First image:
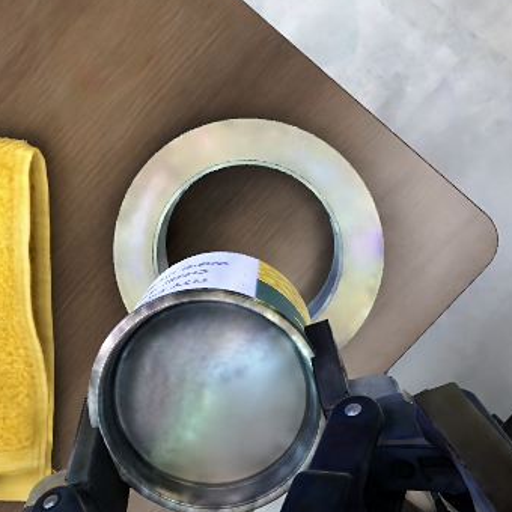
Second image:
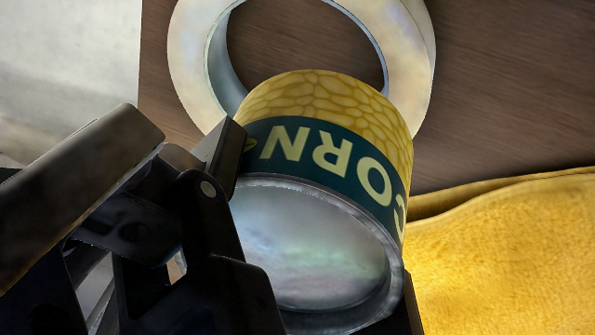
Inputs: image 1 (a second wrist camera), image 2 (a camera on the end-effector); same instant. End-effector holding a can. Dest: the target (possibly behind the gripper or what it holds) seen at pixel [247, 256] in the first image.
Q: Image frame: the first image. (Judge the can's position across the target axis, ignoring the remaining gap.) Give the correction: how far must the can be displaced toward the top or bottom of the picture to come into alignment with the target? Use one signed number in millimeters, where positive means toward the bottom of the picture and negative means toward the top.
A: -20.7 mm
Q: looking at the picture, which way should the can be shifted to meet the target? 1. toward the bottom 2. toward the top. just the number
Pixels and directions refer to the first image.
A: 2
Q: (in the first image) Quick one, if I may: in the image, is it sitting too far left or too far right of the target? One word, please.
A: left
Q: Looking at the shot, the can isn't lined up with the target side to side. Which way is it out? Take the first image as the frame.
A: Left
